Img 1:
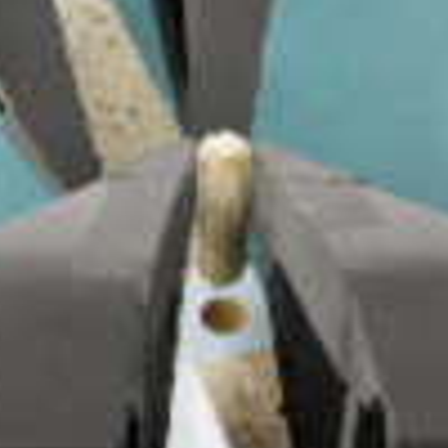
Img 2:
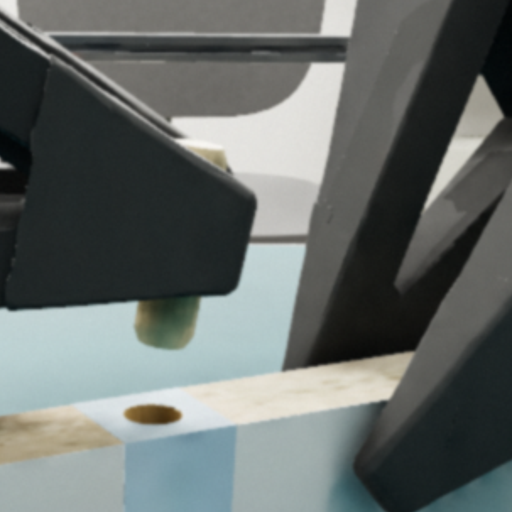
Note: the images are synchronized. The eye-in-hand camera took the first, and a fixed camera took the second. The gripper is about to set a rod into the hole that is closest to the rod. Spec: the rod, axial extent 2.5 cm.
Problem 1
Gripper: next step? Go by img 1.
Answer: Tilt the rod's top 7° to the near side, pivoting on its leading end. Shift the rod 0.0006 m right and 0.0007 m to the near side. Then slide it straight in.
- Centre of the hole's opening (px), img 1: (223, 315)
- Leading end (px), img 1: (221, 273)
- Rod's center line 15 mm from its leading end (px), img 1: (223, 198)
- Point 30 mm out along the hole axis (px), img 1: (227, 184)
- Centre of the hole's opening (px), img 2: (152, 414)
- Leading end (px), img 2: (161, 342)
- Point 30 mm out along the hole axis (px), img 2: (166, 181)
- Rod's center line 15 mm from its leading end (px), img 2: (183, 225)
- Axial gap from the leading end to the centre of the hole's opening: 0.0097 m
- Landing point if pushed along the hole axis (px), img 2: (157, 413)
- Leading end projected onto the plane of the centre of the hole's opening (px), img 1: (220, 312)
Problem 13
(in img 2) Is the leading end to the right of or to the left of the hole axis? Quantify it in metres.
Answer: Right, 0.0006 m
